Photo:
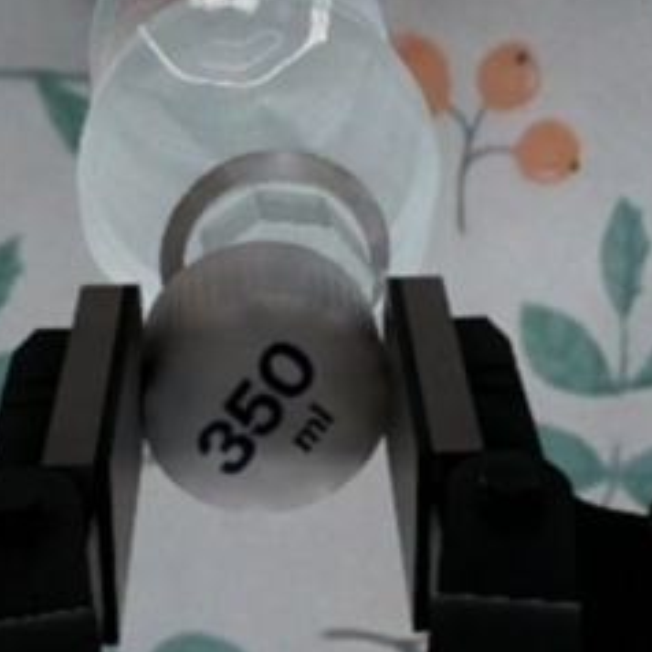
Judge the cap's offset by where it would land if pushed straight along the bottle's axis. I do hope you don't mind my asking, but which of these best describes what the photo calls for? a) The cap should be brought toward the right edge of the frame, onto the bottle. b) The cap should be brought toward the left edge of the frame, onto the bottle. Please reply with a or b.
a

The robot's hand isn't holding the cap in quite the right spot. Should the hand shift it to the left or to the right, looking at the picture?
It should shift it to the right.

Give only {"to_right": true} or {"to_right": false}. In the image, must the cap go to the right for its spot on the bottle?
{"to_right": true}

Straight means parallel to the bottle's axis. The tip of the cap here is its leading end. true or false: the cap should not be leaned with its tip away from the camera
false
